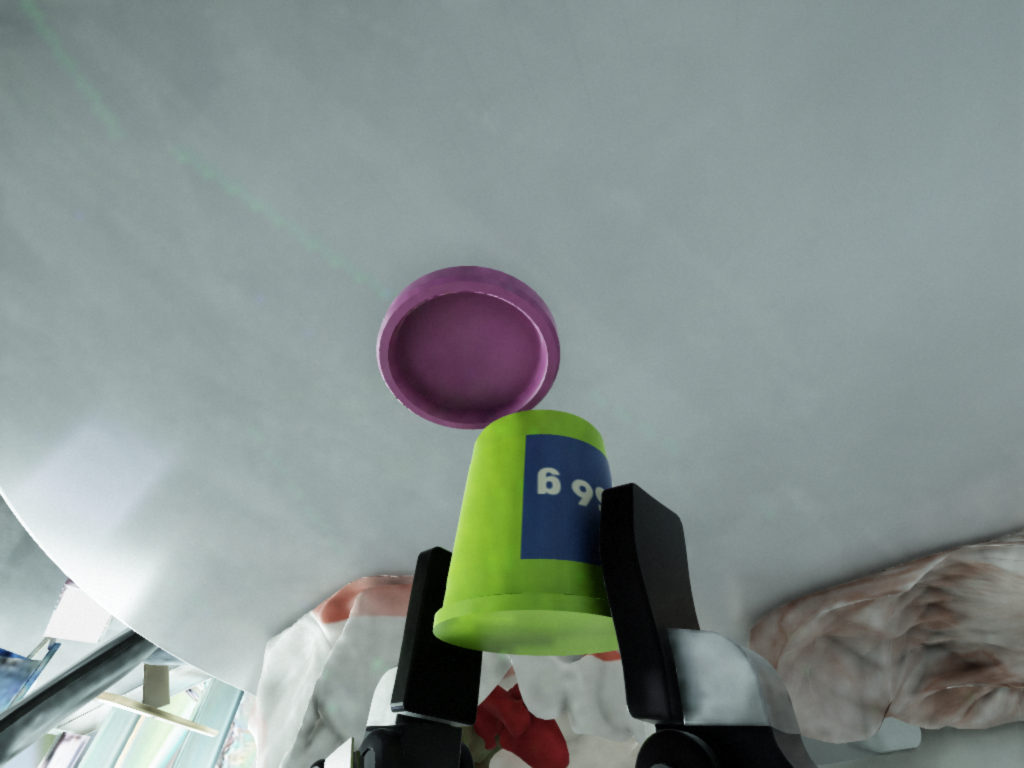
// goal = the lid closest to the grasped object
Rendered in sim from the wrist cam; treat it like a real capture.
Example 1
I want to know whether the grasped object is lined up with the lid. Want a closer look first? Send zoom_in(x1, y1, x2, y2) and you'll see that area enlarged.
zoom_in(240, 230, 730, 720)
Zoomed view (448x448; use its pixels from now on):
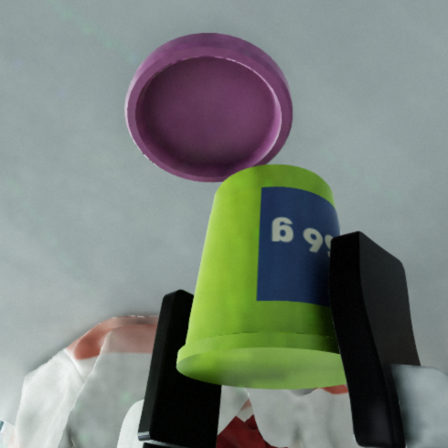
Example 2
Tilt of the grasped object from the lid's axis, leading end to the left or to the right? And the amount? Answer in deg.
Right, 1 degree
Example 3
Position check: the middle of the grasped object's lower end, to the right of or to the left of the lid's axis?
Right
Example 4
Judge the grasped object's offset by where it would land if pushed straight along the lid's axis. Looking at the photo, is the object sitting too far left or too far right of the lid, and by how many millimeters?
Too far right, 20.2 mm
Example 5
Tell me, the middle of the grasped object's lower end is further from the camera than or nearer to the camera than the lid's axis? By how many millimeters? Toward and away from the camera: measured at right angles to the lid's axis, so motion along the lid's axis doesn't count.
Further, 20.9 mm
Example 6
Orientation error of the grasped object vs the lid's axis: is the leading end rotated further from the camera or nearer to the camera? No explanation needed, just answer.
Nearer
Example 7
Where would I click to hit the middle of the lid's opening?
[208, 123]
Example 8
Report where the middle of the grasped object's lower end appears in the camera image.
[272, 199]
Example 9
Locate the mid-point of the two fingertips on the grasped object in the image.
[267, 268]
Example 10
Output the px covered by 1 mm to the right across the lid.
3.5
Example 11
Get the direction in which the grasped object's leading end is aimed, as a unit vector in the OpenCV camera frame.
[0.03, -0.77, 0.64]
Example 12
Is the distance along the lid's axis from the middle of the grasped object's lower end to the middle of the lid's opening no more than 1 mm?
No
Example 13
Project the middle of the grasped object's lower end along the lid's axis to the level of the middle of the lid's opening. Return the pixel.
[271, 177]
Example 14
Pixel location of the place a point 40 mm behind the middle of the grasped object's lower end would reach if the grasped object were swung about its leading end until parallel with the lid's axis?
[277, 330]
